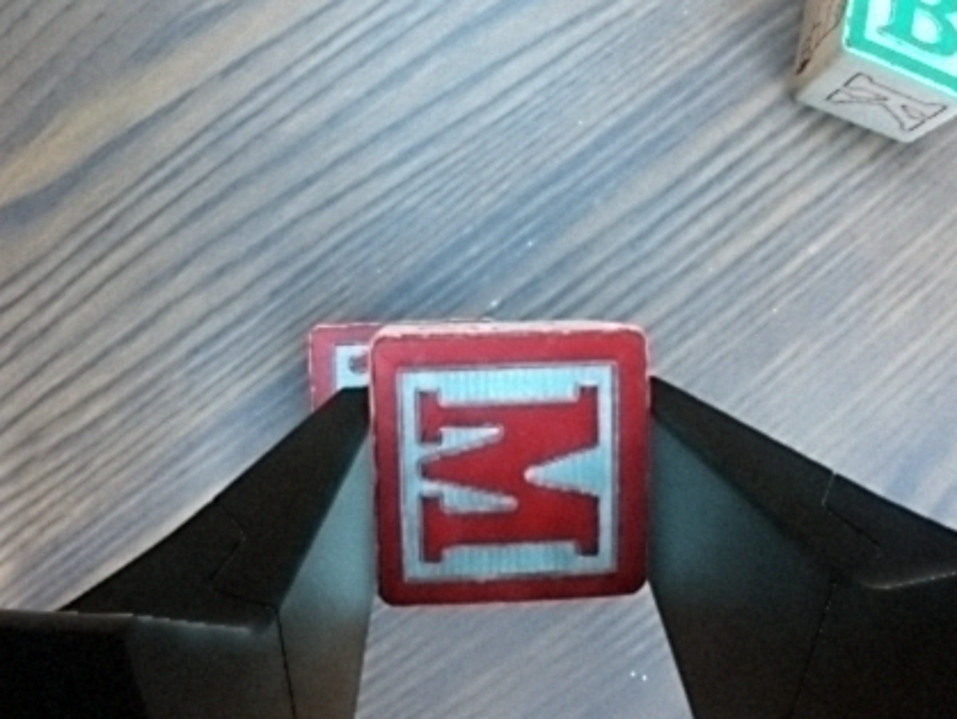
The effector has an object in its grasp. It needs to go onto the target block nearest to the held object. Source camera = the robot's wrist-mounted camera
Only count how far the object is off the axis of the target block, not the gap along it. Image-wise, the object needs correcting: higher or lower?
Higher

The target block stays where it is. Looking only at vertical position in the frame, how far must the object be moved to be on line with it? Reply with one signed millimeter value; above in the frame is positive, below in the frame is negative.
+1.7 mm

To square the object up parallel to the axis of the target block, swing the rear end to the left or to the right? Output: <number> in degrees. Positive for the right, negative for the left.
-2

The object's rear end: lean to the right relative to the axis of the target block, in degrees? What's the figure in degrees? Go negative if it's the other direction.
2

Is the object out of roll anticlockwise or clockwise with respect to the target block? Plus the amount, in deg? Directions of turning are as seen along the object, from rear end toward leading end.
clockwise, 1°

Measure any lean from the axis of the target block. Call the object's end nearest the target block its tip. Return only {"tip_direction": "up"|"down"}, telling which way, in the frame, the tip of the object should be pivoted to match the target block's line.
{"tip_direction": "down"}

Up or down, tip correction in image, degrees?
Down 6°

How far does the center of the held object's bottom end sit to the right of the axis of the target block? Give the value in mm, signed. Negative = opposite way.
12.4

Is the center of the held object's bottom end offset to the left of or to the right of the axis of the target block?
right

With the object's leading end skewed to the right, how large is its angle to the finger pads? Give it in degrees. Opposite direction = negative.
0

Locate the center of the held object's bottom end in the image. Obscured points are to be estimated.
(490, 430)

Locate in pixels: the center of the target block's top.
(406, 416)

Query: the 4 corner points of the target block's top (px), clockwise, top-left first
(307, 325), (498, 315), (507, 508), (315, 515)

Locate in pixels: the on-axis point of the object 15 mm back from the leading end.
(500, 448)

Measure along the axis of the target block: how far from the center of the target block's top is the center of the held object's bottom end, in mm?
Can't tell exactly from nearly end-on: about 5 to 20 mm. A look from the side would settle it.

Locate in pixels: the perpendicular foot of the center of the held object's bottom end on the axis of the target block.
(400, 418)

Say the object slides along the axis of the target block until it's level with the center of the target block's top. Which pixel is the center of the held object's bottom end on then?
(485, 427)

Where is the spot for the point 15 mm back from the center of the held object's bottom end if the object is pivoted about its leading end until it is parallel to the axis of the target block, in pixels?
(495, 435)
